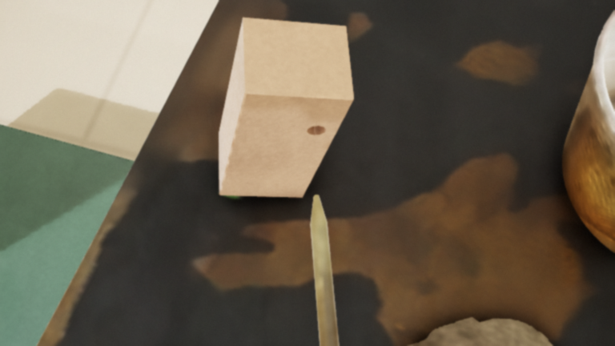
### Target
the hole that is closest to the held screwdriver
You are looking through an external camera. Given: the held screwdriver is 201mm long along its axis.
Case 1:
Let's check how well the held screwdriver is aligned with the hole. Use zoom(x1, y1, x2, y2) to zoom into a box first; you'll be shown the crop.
zoom(200, 80, 430, 310)
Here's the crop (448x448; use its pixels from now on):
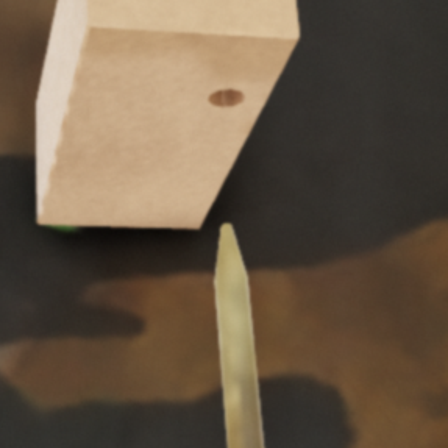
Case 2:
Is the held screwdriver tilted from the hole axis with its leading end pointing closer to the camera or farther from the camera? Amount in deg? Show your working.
If it were straight, the held screwdriver would be seen about 67° from end-on
It's seen about 53° from end-on
Its back end leans 67 - 53 = 14° closer to the camera, so its leading end points farther from the camera
Final answer: 14° farther
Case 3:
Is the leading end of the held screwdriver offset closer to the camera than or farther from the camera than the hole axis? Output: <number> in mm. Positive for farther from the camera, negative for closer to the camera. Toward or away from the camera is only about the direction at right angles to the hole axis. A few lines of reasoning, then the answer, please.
Leading end at (226, 226), hole at (226, 98)
Gap along the axis ≈ 30.2 mm
Pushed straight in, it lands at (215, 84)
Its miss has a component of 14.4 px closer to the camera
Scale that way ≈ 2.44 px/mm
Offset = 14.4 / 2.44 = 5.9 mm
Final answer: -5.9
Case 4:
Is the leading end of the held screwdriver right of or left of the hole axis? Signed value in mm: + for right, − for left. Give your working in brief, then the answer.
Leading end at (226, 226), hole at (226, 98)
Gap along the axis ≈ 30.2 mm
Pushed straight in, it lands at (215, 84)
Its miss has a component of 10.2 px left
Scale that way ≈ 5.06 px/mm
Offset = 10.2 / 5.06 = 2.0 mm
Final answer: -2.0
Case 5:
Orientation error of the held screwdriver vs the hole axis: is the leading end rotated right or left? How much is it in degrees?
1° left
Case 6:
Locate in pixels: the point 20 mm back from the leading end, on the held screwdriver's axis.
(235, 316)
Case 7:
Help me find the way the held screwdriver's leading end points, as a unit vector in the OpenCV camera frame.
[-0.07, -0.78, 0.62]
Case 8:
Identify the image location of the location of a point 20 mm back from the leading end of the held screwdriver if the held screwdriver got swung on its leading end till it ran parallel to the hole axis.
(234, 328)
